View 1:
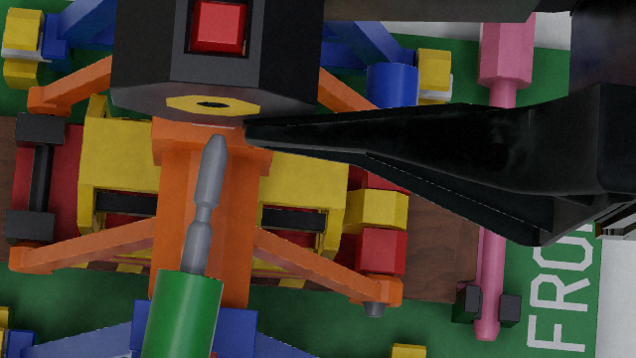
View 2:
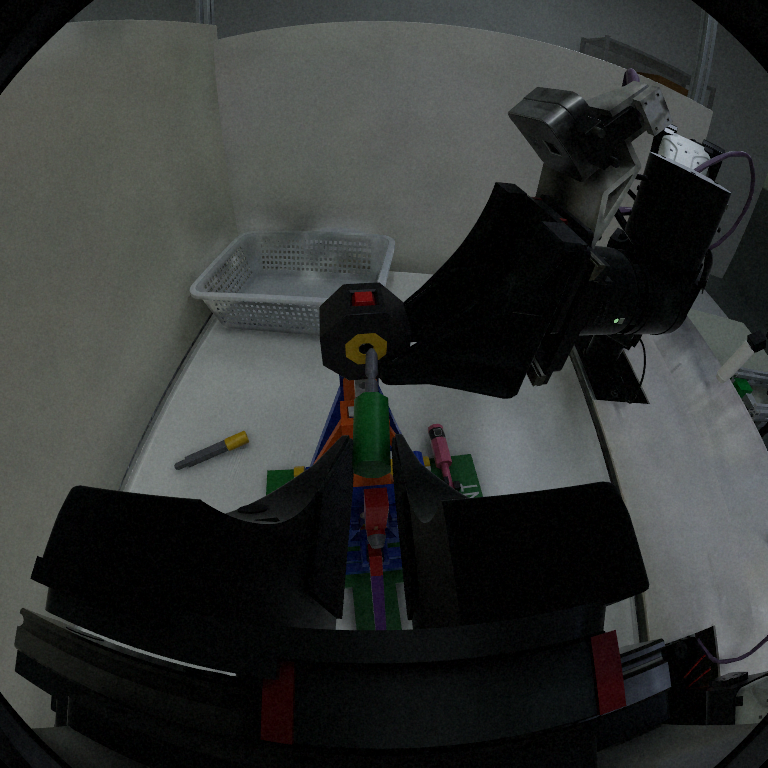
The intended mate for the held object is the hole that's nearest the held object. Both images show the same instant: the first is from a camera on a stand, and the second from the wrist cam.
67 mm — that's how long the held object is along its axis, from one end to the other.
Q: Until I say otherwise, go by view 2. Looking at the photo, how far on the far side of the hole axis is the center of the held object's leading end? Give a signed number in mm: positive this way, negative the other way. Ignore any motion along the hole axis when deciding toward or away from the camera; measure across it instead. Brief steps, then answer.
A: View 2: leading end at (371, 349), hole at (366, 349)
View 1: leading end at (218, 134), hole at (213, 105)
Let g be the gap along the axis, d the offset away from view 2's camera, and s the offset to the right in view 2
s ≈ 2.7 mm
In view 2 it looks 0.7 mm out along the axis: 0.69 g + 0.73 d - 0.01 s = 0.7
In view 1 it looks 6.7 mm out along the axis: 0.98 g + 0.19 d - 0.03 s = 6.7
Solving: g = 8.2 mm, d = -6.8 mm
So: -6.8
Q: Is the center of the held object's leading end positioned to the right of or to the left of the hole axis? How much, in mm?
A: Right, 2.7 mm
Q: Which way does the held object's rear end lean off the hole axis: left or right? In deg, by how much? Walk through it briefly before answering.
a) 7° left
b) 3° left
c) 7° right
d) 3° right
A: Leading end at (371, 349)
50 mm back along its center line: (371, 433)
If it were straight, that would be at (385, 431)
The difference has a component of 14.2 px left
At about 2.39 px/mm, that's 14.2 / 2.39 = 5.9 mm
Its rear end leans asin(5.9 / 50) = 7° that way, so its leading end points right
So: a
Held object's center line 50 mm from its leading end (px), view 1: (177, 347)
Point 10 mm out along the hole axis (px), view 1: (210, 147)
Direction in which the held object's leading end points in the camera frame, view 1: [0.18, -0.97, 0.14]
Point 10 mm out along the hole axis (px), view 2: (368, 362)
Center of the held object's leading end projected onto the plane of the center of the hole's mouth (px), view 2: (369, 339)
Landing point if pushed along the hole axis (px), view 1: (221, 100)
